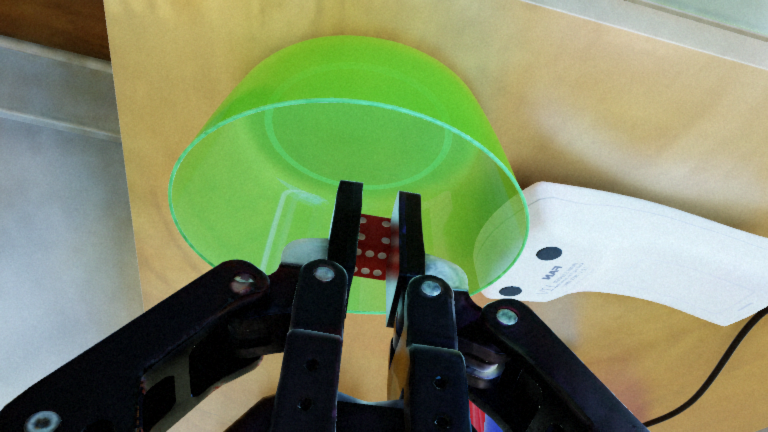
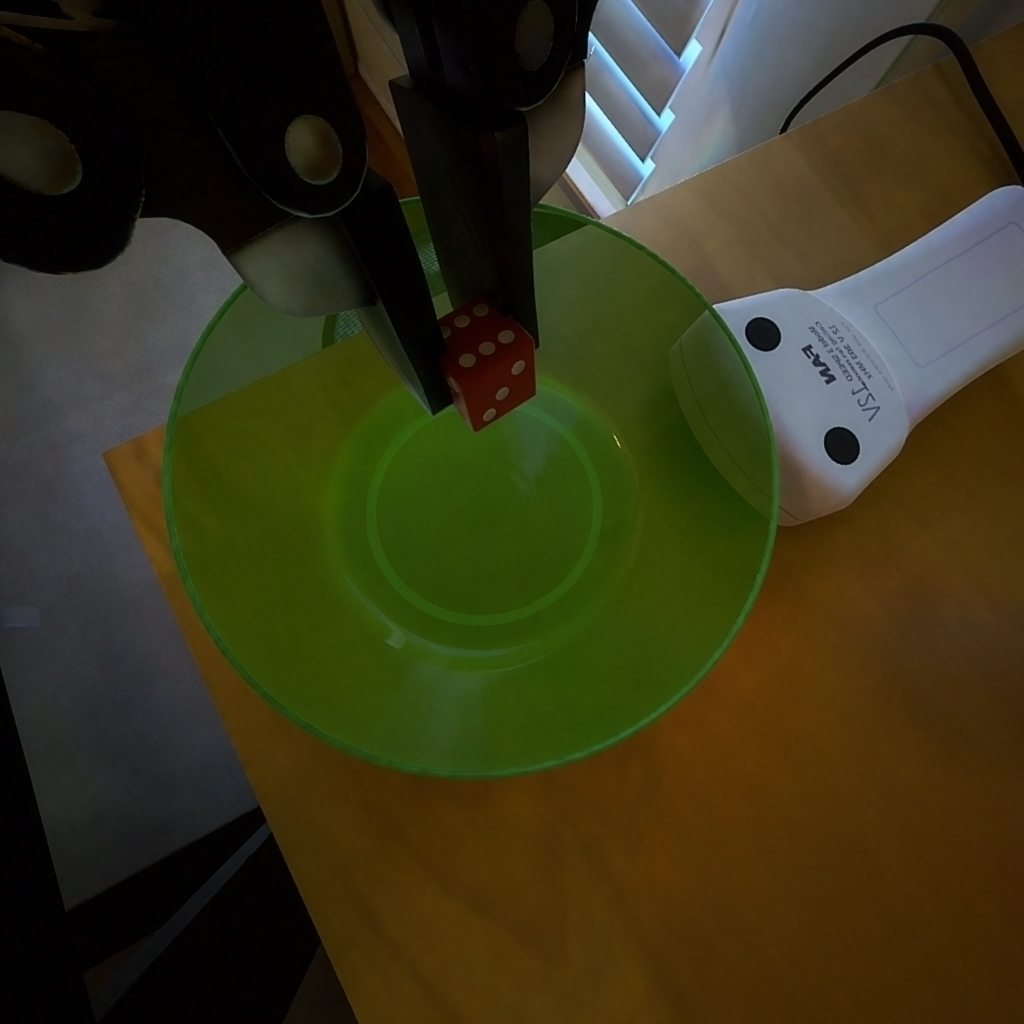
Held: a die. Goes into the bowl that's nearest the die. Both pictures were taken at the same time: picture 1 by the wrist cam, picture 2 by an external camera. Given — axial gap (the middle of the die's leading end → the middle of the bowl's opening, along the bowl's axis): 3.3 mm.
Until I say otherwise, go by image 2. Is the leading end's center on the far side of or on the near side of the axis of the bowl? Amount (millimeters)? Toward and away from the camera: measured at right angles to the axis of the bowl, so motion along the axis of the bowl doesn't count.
far side, 9.5 mm

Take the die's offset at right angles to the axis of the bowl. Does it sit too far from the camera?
Yes.

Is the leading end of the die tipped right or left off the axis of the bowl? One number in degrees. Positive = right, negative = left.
+8.2

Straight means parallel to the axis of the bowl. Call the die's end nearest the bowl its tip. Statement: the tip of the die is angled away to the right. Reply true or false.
true

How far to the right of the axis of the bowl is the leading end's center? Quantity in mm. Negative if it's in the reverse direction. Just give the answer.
+0.6

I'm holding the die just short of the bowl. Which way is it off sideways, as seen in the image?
Right.

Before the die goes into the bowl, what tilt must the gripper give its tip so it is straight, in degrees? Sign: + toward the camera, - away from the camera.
-11.1°
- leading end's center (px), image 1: (369, 230)
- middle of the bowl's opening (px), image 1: (349, 232)
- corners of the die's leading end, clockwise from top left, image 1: (351, 210), (396, 218), (386, 250), (343, 243)
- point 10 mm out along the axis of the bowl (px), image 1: (346, 257)
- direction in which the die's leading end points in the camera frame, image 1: [0.02, -0.65, 0.76]
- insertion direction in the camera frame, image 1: [0.06, -0.81, 0.58]
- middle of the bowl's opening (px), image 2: (483, 443)
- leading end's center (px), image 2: (486, 390)
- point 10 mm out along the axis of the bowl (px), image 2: (482, 422)
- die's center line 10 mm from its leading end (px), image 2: (478, 353)
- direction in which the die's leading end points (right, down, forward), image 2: [0.08, 0.38, 0.92]
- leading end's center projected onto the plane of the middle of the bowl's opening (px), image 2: (486, 398)
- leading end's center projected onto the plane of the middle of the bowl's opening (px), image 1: (370, 222)
